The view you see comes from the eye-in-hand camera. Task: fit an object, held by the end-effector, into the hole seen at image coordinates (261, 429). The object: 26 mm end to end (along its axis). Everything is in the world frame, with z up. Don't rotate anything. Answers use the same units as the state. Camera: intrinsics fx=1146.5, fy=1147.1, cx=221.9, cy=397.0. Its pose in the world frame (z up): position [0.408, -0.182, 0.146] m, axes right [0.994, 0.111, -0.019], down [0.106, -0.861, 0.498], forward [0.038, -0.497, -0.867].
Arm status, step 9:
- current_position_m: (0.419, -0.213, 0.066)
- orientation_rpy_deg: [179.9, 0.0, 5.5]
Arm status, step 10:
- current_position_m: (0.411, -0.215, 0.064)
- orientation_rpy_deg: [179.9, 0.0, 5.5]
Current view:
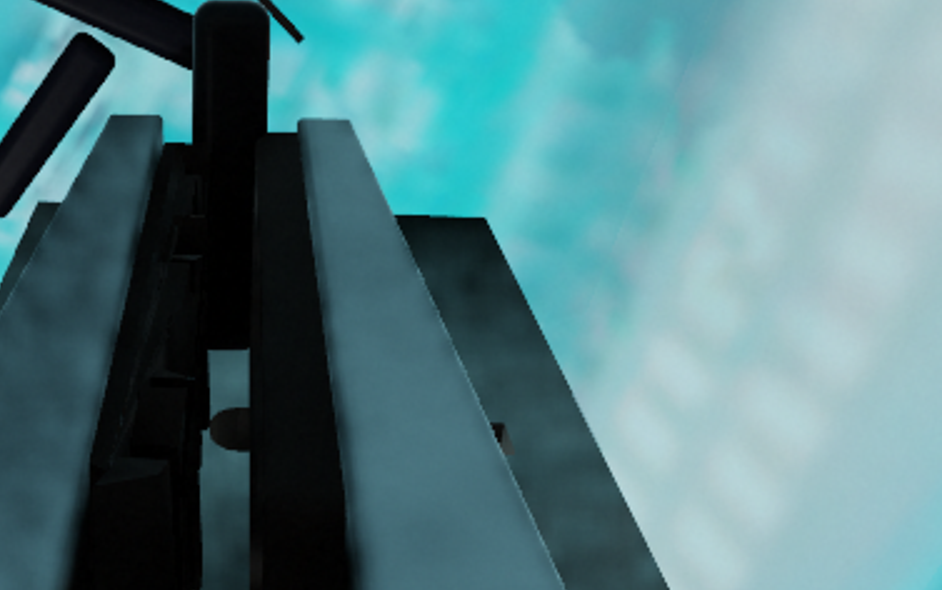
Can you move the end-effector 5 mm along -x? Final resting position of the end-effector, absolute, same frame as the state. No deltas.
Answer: (0.406, -0.215, 0.064)

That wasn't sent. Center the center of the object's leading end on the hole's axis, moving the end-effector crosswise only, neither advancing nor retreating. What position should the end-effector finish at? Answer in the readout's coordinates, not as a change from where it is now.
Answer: (0.414, -0.215, 0.057)

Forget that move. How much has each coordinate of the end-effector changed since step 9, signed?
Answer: (-0.008, -0.002, -0.002)
